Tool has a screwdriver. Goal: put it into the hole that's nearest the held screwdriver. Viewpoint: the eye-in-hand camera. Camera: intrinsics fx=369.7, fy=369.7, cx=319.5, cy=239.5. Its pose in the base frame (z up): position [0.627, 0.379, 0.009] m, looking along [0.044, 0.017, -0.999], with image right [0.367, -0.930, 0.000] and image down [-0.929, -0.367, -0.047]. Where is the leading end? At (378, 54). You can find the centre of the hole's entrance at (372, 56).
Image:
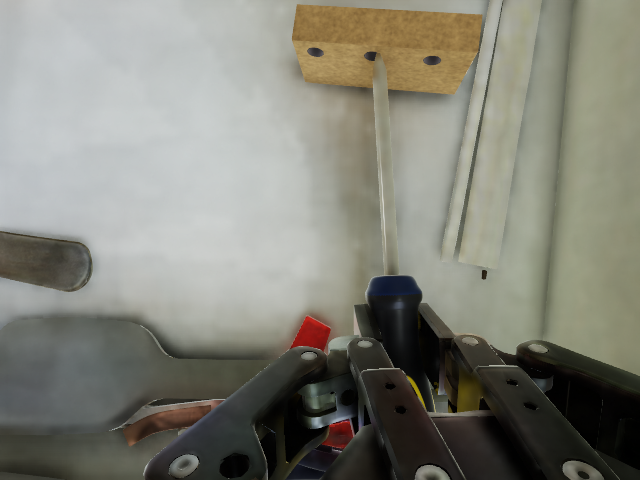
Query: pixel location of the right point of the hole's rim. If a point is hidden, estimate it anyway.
(380, 57)

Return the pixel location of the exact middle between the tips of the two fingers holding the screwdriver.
(390, 324)

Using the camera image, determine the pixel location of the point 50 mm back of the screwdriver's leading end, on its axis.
(385, 160)

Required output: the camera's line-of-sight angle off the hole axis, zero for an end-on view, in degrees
60 deg

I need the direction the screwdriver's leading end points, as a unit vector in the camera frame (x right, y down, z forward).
[-0.05, -0.99, 0.11]

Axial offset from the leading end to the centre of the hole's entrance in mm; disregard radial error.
1.6 mm

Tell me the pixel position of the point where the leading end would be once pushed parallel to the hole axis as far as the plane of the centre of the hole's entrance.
(378, 50)

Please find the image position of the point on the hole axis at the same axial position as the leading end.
(372, 59)

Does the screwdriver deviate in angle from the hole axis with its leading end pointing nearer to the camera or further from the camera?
further

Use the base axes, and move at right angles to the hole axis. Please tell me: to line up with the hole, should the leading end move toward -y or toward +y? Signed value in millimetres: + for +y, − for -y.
+2.0

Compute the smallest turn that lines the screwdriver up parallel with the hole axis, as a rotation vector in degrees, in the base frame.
[1, -4, -11]

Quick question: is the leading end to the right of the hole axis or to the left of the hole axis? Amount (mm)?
right, 2.4 mm

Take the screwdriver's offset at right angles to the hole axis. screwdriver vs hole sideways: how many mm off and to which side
2.4 mm, right

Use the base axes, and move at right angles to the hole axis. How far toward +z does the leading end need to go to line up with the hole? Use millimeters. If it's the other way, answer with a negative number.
-5.1

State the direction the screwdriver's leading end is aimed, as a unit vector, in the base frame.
[0.91, 0.41, -0.07]

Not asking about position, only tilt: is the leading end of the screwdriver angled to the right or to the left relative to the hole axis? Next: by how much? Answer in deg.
left, 11 deg

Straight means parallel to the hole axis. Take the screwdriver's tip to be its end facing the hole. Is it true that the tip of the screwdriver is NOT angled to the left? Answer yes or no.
no

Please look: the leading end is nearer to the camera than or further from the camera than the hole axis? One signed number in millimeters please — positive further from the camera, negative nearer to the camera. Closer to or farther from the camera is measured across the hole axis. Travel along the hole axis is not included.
-5.0
